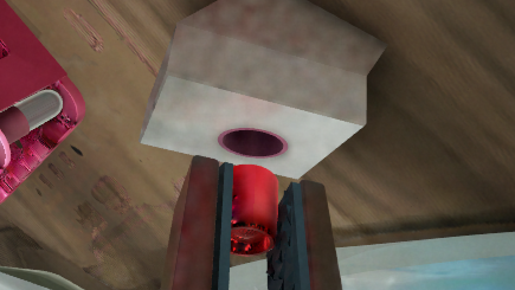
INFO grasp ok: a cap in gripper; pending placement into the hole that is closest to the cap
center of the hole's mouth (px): x=252, y=143
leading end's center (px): x=248, y=181
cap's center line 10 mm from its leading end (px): x=246, y=217
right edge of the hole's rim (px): x=283, y=147
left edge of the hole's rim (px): x=222, y=140
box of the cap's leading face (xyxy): [219, 163, 278, 198]
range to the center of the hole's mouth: 14.8 cm
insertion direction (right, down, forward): [0.11, -0.86, 0.50]
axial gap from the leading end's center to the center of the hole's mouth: 1.3 cm
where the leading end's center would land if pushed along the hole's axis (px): x=254, y=131
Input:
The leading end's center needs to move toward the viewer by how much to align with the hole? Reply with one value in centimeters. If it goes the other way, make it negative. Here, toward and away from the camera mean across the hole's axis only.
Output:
-0.7
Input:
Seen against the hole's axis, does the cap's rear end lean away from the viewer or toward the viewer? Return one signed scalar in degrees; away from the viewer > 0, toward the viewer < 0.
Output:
-15
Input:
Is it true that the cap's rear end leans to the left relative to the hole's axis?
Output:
no
